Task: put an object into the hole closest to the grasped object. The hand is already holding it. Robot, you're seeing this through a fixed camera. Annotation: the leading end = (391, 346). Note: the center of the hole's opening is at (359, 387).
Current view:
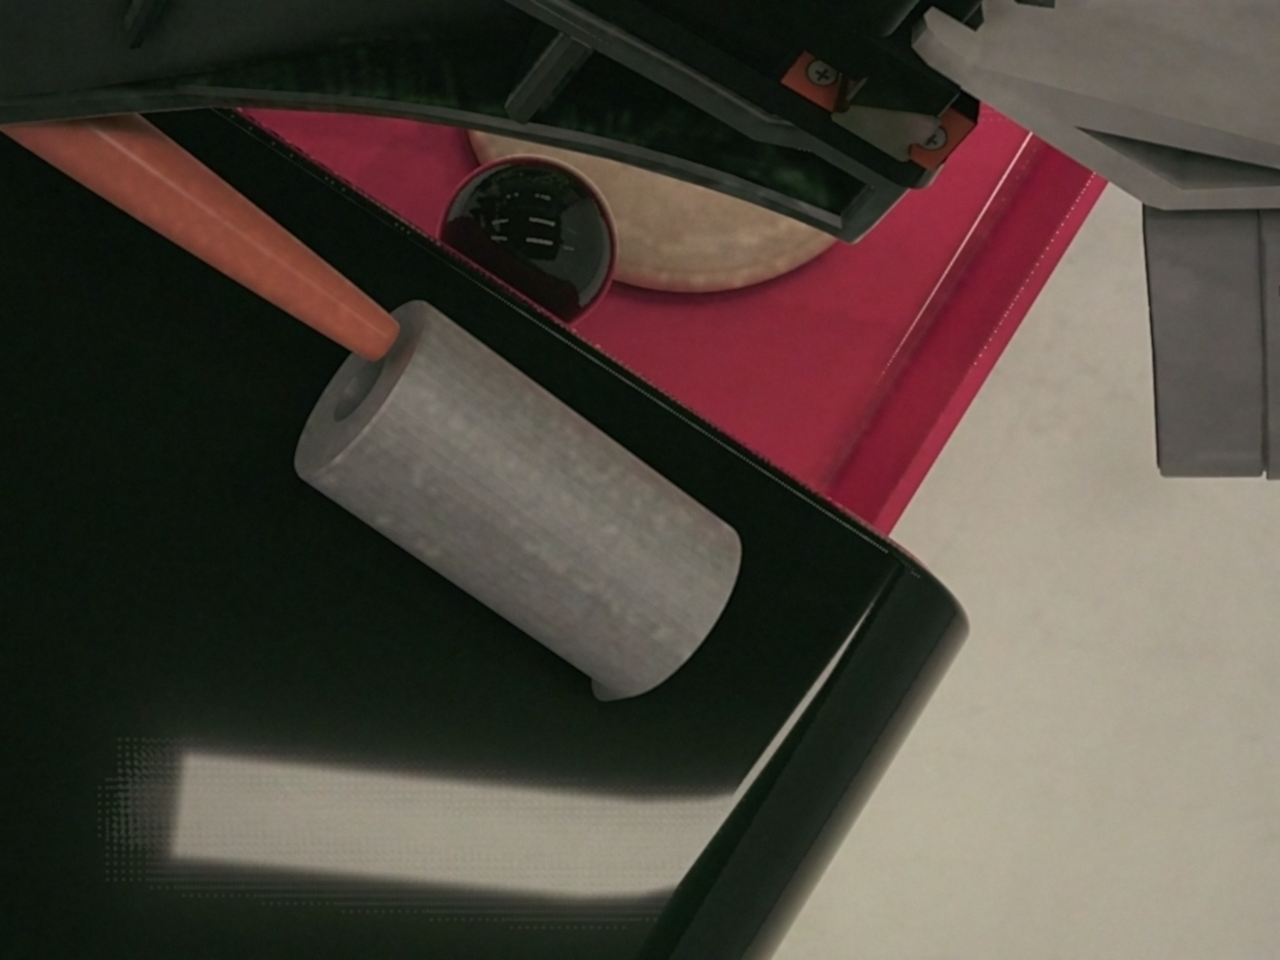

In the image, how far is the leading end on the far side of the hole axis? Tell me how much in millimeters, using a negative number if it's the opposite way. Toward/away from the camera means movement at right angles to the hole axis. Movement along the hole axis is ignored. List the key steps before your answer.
Leading end at (391, 346), hole at (359, 387)
Gap along the axis ≈ 1.0 mm
Pushed straight in, it lands at (397, 351)
Its miss has a component of 9.3 px nearer to the camera
Scale that way ≈ 1.97 px/mm
Offset = 9.3 / 1.97 = 4.7 mm
Final answer: -4.7

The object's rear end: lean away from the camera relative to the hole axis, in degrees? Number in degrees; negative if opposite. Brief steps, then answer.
If it were straight, the object would be seen about 75° from end-on
It's seen about 75° from end-on
Its rear end leans 75 - 75 = 0°
Final answer: 0

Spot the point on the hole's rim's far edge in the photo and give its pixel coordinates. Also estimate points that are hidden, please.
(351, 380)

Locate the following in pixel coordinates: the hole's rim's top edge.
(384, 353)

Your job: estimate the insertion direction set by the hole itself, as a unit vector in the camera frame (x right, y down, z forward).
[0.75, 0.55, 0.37]

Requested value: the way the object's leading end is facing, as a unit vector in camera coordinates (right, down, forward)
[0.76, 0.54, 0.36]

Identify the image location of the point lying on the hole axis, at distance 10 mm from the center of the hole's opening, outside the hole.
(300, 345)

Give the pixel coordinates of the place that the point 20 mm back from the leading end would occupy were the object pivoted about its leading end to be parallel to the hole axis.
(271, 259)

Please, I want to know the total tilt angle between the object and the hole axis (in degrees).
1
